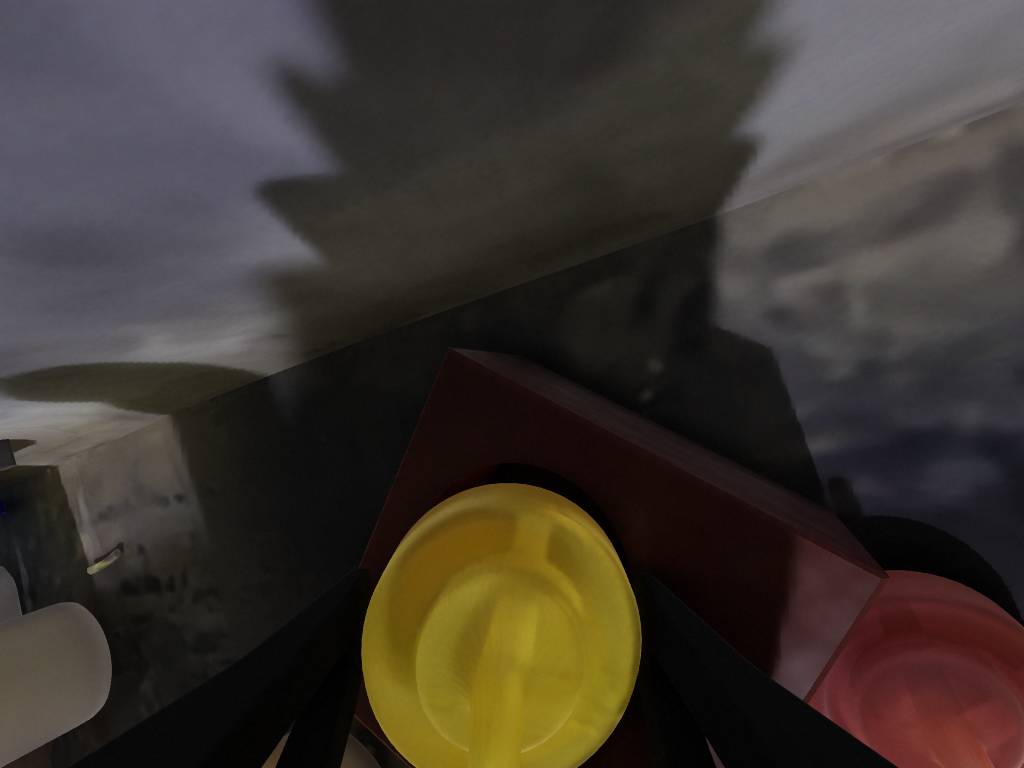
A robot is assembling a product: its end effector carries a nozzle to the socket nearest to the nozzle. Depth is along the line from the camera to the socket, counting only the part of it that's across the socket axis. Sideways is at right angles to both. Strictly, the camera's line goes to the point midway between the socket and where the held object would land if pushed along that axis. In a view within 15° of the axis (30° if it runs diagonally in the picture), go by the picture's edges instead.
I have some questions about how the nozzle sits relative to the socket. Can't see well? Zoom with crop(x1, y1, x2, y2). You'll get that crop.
crop(250, 228, 790, 768)
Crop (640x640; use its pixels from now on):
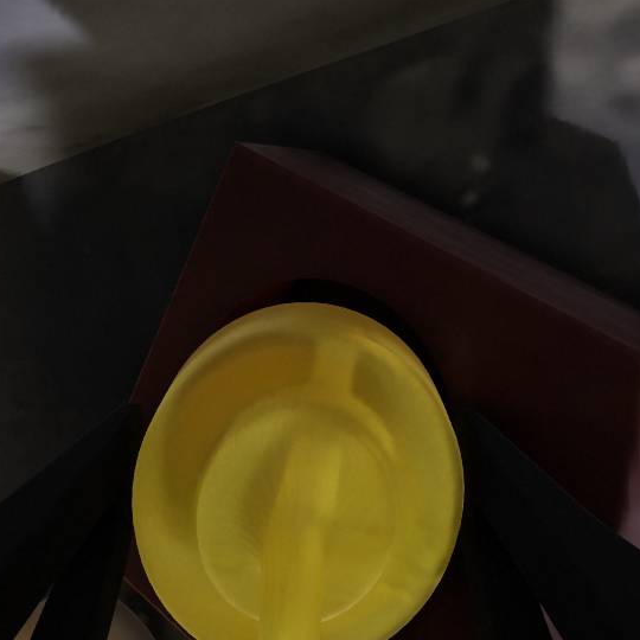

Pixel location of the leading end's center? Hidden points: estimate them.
(300, 452)

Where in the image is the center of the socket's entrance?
(313, 421)

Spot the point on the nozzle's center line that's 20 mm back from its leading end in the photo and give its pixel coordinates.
(296, 517)

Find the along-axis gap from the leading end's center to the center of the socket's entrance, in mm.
12.0 mm

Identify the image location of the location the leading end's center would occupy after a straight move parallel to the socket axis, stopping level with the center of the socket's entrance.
(323, 426)

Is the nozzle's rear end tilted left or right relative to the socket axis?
Right

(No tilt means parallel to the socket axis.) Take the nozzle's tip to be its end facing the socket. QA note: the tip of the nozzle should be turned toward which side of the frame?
Right
